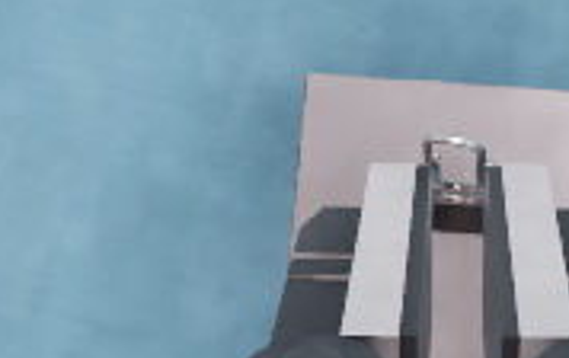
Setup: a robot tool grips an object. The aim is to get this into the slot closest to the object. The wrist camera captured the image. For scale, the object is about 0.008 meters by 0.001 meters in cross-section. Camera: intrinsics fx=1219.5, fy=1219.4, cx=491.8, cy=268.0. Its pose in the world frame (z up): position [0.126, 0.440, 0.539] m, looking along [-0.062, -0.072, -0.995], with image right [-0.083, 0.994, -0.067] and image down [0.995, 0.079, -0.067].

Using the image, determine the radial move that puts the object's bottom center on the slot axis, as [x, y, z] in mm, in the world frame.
[0.3, -0.5, 0.0]

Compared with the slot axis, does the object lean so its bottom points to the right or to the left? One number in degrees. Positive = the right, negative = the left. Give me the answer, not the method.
-5

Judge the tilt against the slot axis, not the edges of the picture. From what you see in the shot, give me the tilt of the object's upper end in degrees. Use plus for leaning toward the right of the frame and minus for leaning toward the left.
5°

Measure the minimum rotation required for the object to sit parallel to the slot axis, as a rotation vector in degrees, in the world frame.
[5, 6, 0]

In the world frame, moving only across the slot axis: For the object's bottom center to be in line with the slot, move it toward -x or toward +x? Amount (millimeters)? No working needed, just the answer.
0.3 mm +x

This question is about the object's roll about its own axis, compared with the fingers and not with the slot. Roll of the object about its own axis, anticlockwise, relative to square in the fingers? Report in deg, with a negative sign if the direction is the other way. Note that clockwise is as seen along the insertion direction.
-10

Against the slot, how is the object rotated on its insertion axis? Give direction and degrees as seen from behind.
Clockwise 6°

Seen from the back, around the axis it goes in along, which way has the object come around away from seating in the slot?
Clockwise

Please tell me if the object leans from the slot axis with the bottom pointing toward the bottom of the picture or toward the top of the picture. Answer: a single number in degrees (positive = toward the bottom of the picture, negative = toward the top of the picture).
5

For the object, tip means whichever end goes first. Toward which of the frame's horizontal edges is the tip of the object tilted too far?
Toward the bottom edge

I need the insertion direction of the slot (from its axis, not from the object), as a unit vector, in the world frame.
[0.00, 0.00, -1.00]
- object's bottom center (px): (457, 198)
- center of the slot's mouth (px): (462, 212)
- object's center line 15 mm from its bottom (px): (457, 170)
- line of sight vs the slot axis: 8 degrees

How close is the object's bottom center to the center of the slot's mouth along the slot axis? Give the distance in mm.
Hard to tell from nearly end-on: about 3 to 21 mm. A look from the side would help.
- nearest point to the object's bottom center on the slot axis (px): (453, 200)
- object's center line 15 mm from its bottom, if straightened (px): (444, 182)
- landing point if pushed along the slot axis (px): (466, 210)
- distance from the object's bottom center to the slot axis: 0.6 mm
